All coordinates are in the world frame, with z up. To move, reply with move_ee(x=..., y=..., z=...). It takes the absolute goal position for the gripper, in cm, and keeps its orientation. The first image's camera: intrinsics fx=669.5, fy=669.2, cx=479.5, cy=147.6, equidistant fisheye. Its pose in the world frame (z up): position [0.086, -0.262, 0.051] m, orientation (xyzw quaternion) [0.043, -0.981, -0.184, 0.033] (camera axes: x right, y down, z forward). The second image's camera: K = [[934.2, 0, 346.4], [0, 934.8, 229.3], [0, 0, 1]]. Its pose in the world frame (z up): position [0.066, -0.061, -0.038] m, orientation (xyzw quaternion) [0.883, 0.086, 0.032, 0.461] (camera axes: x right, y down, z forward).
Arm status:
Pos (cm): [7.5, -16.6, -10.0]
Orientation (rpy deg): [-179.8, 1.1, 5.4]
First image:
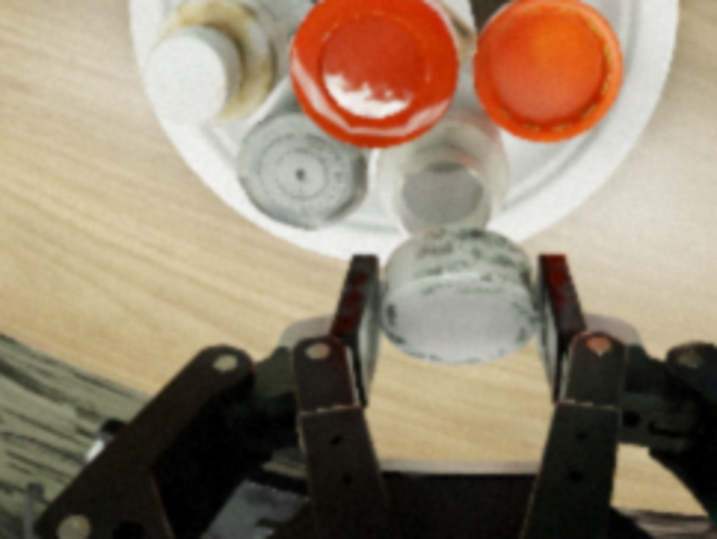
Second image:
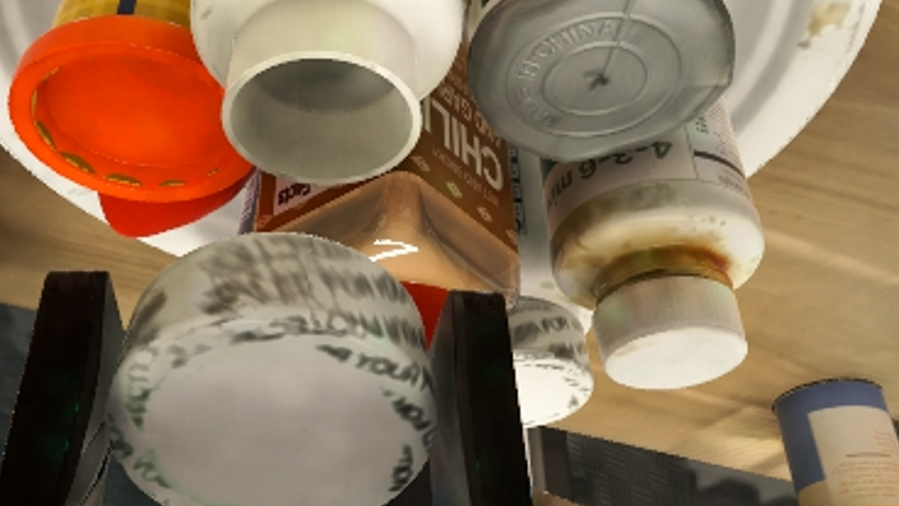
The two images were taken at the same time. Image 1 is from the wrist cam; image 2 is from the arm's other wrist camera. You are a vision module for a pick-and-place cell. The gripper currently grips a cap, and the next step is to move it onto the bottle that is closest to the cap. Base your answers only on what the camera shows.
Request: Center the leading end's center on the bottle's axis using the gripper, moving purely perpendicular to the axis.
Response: move_ee(x=7.9, y=-16.5, z=-10.0)
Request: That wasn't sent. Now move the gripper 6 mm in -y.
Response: move_ee(x=7.5, y=-17.2, z=-10.0)
